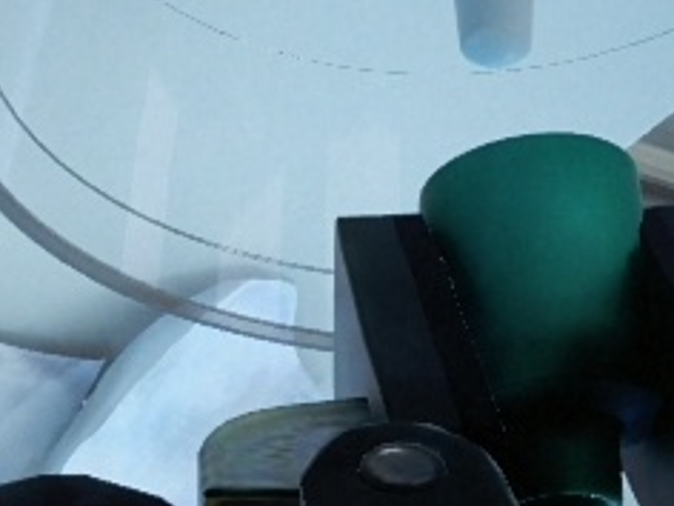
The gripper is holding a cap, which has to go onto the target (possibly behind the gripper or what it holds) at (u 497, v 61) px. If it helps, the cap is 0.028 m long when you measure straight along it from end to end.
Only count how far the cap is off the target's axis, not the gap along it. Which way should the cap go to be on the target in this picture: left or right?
left
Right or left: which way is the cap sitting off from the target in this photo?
right
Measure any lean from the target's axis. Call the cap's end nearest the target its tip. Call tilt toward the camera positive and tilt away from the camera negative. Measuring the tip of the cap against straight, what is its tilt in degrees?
+4.5°
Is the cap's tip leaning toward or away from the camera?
It's leaning toward the camera.
